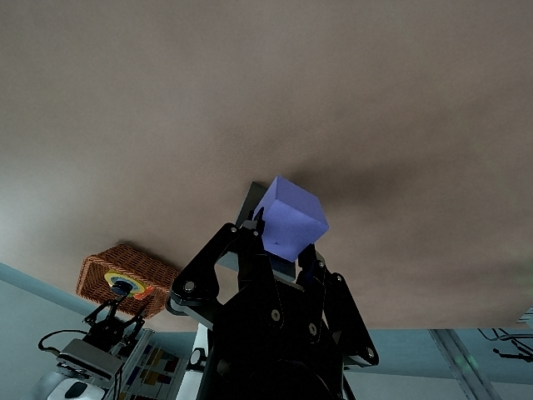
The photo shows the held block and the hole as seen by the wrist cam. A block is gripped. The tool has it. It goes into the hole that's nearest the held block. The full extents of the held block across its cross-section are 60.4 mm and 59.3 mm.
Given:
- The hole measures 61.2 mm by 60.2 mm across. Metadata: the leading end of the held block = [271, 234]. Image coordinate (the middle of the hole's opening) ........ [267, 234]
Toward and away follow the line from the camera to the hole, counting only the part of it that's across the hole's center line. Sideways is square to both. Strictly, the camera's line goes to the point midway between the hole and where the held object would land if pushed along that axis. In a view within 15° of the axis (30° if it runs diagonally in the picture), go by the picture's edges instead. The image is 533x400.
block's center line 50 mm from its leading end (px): [294, 206]
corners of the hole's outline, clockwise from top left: [250, 209], [287, 227], [287, 264], [239, 243]
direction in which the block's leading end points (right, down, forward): [-0.49, 0.73, 0.48]
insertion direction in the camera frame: [-0.46, 0.70, 0.55]
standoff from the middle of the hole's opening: 4 mm
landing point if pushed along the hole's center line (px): [270, 236]

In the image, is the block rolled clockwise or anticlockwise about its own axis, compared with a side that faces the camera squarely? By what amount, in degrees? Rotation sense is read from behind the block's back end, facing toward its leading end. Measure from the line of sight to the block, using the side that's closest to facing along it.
anticlockwise, 23 degrees

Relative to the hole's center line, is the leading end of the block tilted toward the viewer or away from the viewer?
toward

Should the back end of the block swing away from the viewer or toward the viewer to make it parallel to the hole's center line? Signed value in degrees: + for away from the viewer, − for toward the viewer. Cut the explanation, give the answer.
-4
